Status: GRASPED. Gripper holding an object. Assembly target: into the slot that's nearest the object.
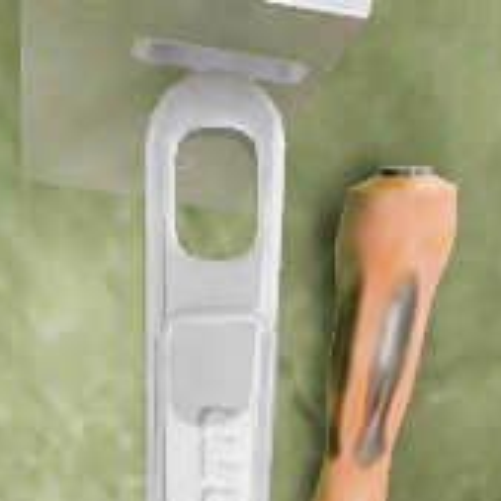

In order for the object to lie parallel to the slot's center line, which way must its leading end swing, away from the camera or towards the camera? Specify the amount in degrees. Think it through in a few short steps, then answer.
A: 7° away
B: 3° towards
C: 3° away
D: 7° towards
If it were straight, the object would be seen about 64° from end-on
It's seen about 61° from end-on
Its back end leans 64 - 61 = 3° towards the camera, so its leading end points away from the camera
Answer: B
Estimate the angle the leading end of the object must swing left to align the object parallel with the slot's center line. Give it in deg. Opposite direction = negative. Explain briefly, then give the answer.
Leading end at (215, 74)
50 mm back along its center line: (207, 377)
If it were straight, that would be at (171, 379)
The difference has a component of 34.6 px right
At about 5.49 px/mm, that's 34.6 / 5.49 = 6.3 mm
Its back end leans asin(6.3 / 50) = 7° that way, so its leading end points left
Answer: -7
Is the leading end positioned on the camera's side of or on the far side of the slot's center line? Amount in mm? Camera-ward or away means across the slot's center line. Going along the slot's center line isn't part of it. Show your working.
Leading end at (215, 74), slot at (219, 61)
Gap along the axis ≈ 4.2 mm
Pushed straight in, it lands at (219, 46)
Its miss has a component of 15.4 px towards the camera
Scale that way ≈ 3.31 px/mm
Offset = 15.4 / 3.31 = 4.7 mm
Answer: Camera's side, 4.7 mm
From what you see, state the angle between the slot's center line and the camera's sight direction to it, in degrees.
64°
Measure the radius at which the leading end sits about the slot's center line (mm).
4.7 mm
